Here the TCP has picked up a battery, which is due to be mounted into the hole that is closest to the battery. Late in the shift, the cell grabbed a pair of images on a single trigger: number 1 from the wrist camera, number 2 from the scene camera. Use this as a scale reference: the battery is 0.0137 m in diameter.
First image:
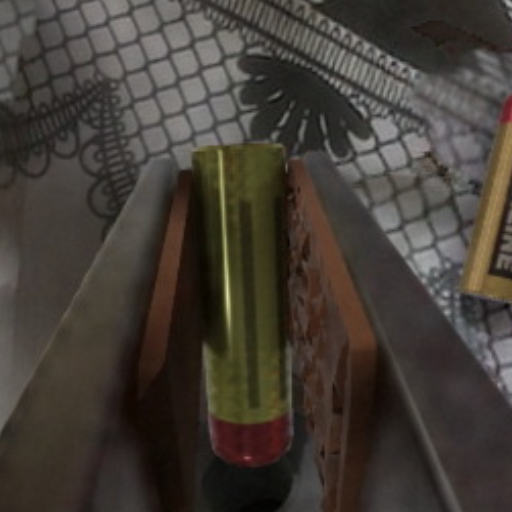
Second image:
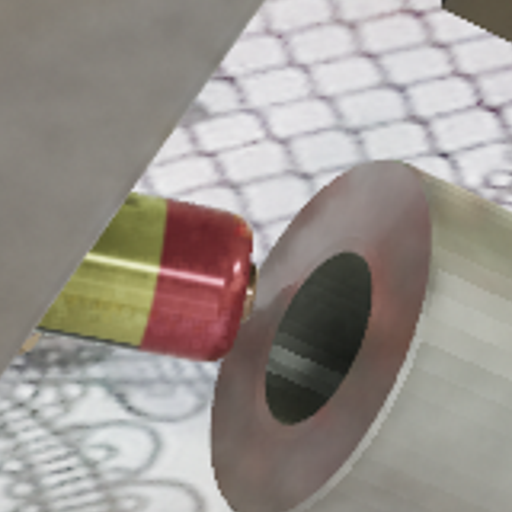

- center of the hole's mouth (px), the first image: [246, 480]
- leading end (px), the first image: [252, 454]
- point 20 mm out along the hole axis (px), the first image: [222, 402]
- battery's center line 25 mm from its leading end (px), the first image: [245, 311]
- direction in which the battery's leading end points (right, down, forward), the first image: [0.04, 0.97, 0.25]
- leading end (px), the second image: [252, 293]
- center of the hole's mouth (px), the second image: [318, 337]
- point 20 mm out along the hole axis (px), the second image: [130, 254]
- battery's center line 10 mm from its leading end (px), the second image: [141, 272]
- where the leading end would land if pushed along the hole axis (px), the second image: [315, 321]
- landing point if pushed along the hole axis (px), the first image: [259, 478]
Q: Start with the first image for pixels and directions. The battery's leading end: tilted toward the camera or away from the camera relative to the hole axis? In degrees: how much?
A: toward, 19 deg
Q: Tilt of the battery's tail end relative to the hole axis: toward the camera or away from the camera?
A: away
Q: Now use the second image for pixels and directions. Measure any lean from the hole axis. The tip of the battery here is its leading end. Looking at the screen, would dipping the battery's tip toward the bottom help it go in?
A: Yes
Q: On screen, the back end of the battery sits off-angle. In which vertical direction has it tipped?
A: Down
